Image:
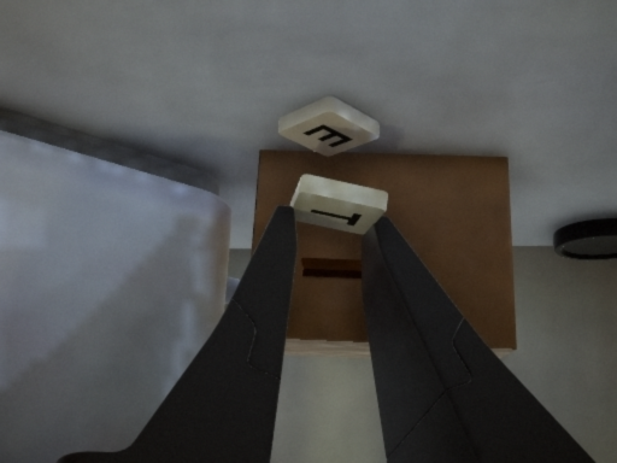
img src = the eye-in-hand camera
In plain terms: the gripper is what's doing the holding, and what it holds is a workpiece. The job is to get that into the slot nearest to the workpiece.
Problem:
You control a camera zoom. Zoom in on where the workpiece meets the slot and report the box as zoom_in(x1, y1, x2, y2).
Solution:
zoom_in(240, 150, 410, 320)
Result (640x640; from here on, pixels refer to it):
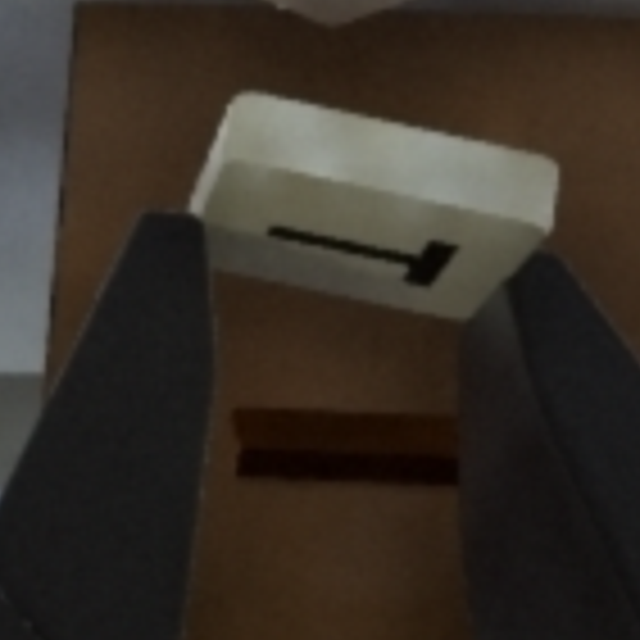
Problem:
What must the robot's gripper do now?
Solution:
Tilt the workpiece's back end 12 deg to the left, pivoting on its leading end. Twist it 6 deg anticlockwise, as seen from its back end. Move the workpiece 1.9 mm to the right and 5.4 mm nearer to the camera. Then slide it straight in.
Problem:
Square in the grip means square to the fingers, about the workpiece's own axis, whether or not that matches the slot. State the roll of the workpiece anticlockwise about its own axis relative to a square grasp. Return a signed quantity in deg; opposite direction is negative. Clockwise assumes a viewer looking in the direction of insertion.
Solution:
-7
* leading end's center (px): (331, 262)
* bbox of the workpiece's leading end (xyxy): [177, 197, 483, 327]
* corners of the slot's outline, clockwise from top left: (229, 406), (504, 417), (503, 488), (225, 476)
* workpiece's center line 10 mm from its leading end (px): (363, 211)
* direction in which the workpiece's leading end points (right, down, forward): [-0.16, 0.29, 0.94]
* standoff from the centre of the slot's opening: 24.8 mm
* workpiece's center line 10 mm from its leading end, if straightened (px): (329, 207)
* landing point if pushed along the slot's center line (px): (337, 375)
